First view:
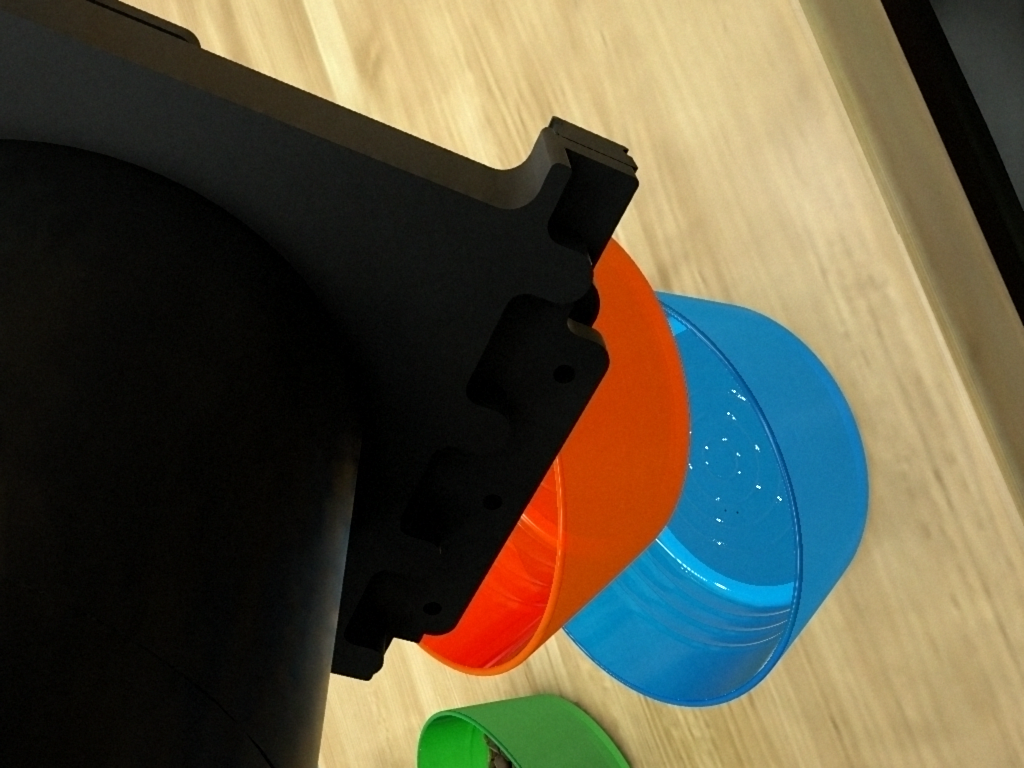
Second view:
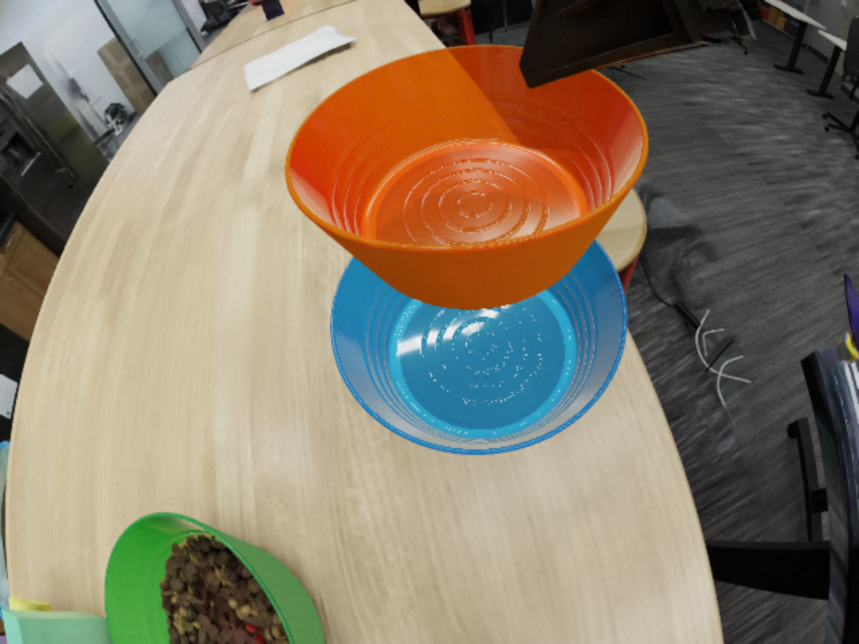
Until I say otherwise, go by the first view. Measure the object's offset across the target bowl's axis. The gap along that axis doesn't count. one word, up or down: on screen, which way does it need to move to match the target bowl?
down
